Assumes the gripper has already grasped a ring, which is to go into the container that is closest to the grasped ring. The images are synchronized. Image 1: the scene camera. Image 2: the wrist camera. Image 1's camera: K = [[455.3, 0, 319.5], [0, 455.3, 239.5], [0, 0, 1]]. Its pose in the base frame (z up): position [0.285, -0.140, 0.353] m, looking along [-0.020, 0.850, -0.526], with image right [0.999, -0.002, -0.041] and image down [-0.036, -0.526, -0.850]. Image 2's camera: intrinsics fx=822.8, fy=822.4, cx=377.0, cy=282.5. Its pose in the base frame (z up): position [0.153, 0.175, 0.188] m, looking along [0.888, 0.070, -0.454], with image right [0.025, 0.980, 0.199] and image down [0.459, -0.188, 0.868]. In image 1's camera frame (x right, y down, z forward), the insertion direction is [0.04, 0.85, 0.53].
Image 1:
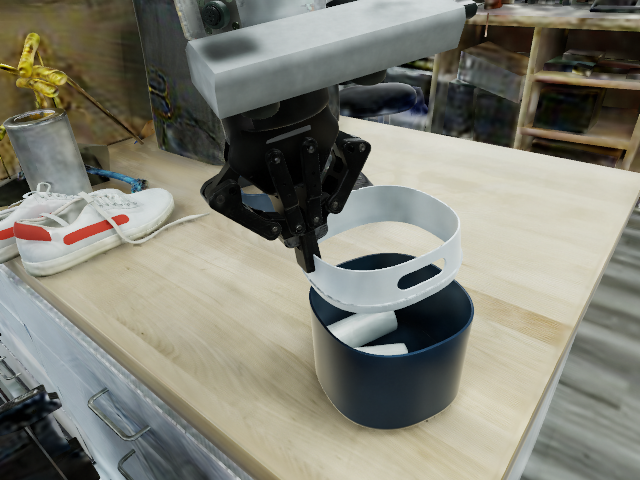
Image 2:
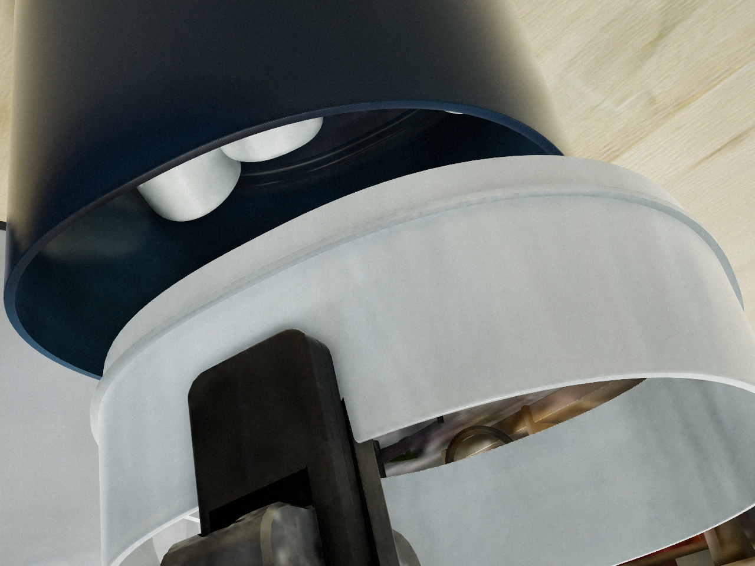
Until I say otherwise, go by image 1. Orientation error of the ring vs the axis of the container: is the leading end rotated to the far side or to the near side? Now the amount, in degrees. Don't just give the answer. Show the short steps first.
If it were straight, the ring would be seen about 56° from end-on
It's seen about 54° from end-on
Its tail end leans 56 - 54 = 2° to the near side, so its leading end points to the far side
Final answer: 2° to the far side
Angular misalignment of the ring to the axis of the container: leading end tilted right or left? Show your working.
Leading end at x=378, y=261
30 mm back along its center line: x=375, y=232
If it were straight, that would be at x=379, y=232
The difference has a component of 3.5 px left
At about 1.18 px/mm, that's 3.5 / 1.18 = 3.0 mm
Its tail end leans asin(3.0 / 30) = 6° that way, so its leading end points right
Final answer: right
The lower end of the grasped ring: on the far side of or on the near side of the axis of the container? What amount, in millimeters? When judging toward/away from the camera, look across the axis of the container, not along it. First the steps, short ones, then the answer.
Image 1: leading end at x=378, y=261, container at x=388, y=297
Image 2: leading end at x=424, y=365, container at x=324, y=296
Let g be the gap along the axis, d the offset away from image 1's camera, and s the offset to the right in image 1
s ≈ -10.3 mm
In image 1 it looks 31.4 mm out along the axis: 0.78 g + 0.63 d + 0.01 s = 31.4
In image 2 it looks 19.3 mm across the axis (right is positive): 0.99 d - 0.15 s = 19.3
Solving: g = 25.9 mm, d = 17.9 mm
Final answer: 17.9 mm to the far side
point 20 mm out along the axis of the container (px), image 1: x=389, y=279
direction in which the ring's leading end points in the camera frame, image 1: [0.14, 0.84, 0.53]
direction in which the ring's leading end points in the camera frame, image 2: [-0.18, -0.82, 0.54]
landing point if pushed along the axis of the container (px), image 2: x=400, y=267
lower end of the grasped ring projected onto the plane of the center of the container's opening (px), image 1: x=377, y=284
